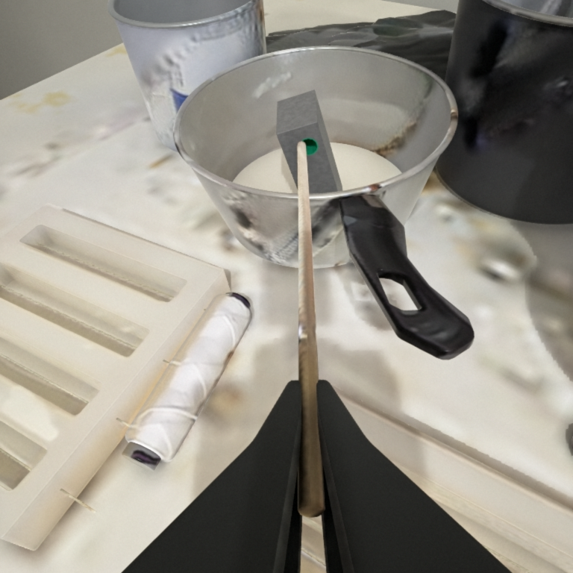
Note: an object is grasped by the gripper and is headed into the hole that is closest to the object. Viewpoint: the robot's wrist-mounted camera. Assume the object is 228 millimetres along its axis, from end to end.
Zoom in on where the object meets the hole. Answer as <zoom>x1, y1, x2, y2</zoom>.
<zoom>240, 100, 340, 200</zoom>
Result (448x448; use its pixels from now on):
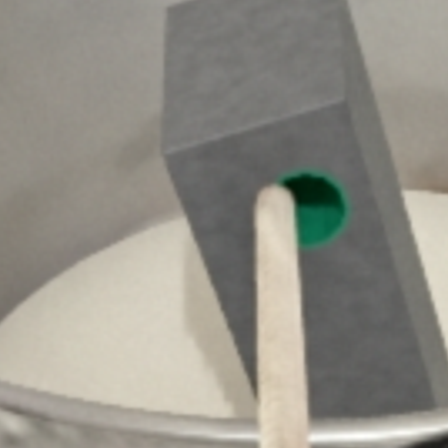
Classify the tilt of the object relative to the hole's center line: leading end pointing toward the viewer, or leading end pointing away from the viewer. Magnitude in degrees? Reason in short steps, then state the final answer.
If it were straight, the object would be seen about 32° from end-on
It's seen about 17° from end-on
Its tail end leans 32 - 17 = 15° toward the viewer, so its leading end points away from the viewer
=> 15° away
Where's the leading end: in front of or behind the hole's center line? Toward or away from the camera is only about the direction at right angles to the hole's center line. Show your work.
Leading end at (274, 202), hole at (305, 209)
Gap along the axis ≈ 4.4 mm
Pushed straight in, it lands at (274, 185)
Its miss has a component of 26.4 px toward the viewer
Scale that way ≈ 6.4 px/mm
Offset = 26.4 / 6.4 = 4.1 mm
=> in front
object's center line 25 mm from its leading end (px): (276, 262)
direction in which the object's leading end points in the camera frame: [0.02, -0.57, 0.82]
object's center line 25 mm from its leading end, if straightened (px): (278, 309)
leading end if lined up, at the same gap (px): (306, 227)
